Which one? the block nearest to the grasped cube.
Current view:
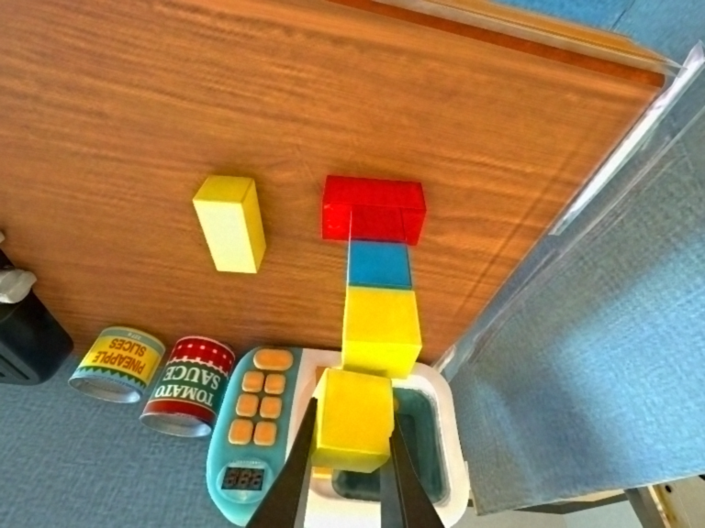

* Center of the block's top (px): [378, 362]
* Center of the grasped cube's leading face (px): [350, 386]
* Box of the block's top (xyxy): [339, 341, 423, 380]
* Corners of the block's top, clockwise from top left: [343, 341], [423, 346], [408, 380], [339, 376]
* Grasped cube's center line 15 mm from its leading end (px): [348, 422]
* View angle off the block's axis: 62.0 deg
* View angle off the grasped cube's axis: 66.5 deg
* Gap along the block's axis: 3.3 mm
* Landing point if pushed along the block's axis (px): [350, 379]
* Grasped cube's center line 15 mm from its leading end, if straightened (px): [348, 421]
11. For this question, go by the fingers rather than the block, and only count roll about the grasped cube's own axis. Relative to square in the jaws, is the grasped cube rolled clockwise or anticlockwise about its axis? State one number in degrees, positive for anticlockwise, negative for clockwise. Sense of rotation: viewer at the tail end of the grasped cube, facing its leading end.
-11.6
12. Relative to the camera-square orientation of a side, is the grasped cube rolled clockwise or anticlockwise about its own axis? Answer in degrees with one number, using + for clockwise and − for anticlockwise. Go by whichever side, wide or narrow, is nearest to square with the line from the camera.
14.7
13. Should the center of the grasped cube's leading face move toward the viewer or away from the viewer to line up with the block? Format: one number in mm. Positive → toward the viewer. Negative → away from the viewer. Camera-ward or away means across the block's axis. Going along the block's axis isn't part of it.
16.1
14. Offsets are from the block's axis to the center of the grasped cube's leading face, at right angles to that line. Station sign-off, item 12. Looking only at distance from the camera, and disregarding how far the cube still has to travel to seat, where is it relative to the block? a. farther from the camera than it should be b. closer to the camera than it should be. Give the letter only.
a
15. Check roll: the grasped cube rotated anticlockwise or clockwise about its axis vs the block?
Clockwise
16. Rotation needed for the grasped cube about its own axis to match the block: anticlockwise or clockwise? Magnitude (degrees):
11.9 deg anticlockwise
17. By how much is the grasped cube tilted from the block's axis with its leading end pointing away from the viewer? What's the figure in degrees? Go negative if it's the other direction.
-0.6
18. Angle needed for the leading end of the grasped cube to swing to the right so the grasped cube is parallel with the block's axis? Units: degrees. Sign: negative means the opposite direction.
-0.1
